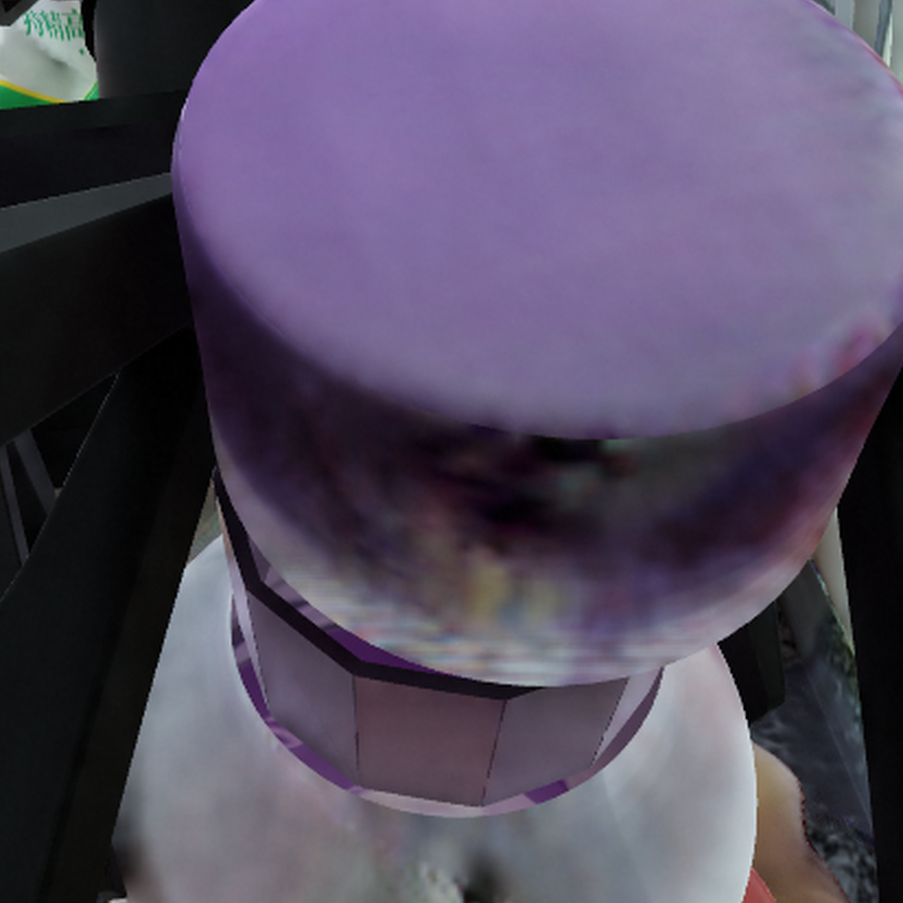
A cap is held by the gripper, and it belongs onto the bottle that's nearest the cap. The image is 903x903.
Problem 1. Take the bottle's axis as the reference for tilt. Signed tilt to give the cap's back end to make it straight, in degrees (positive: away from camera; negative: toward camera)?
+7°
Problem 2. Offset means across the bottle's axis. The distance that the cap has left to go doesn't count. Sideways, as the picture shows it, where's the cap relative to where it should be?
Too far right
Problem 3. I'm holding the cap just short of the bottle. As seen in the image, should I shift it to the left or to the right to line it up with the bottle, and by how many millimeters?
To the left, 4 mm
